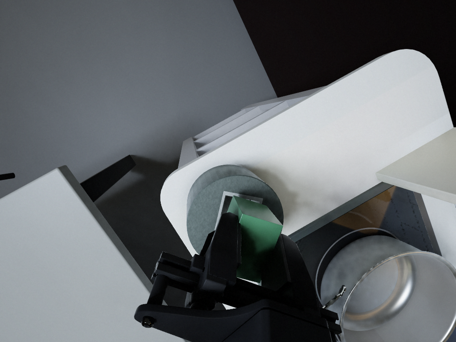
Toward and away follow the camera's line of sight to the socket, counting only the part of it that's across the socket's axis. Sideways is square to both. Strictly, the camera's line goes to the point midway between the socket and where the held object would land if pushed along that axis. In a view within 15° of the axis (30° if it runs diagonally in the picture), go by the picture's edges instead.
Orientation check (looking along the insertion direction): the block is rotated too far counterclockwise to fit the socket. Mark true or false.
False
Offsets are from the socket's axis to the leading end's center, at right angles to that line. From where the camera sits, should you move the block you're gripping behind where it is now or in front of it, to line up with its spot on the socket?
Behind
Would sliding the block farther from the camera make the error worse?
No
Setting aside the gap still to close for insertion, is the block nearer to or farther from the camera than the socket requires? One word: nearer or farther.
nearer
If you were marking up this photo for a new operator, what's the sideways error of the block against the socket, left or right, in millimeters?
Right, 2.2 mm
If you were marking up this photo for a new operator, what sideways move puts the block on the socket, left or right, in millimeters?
Left, 2.2 mm
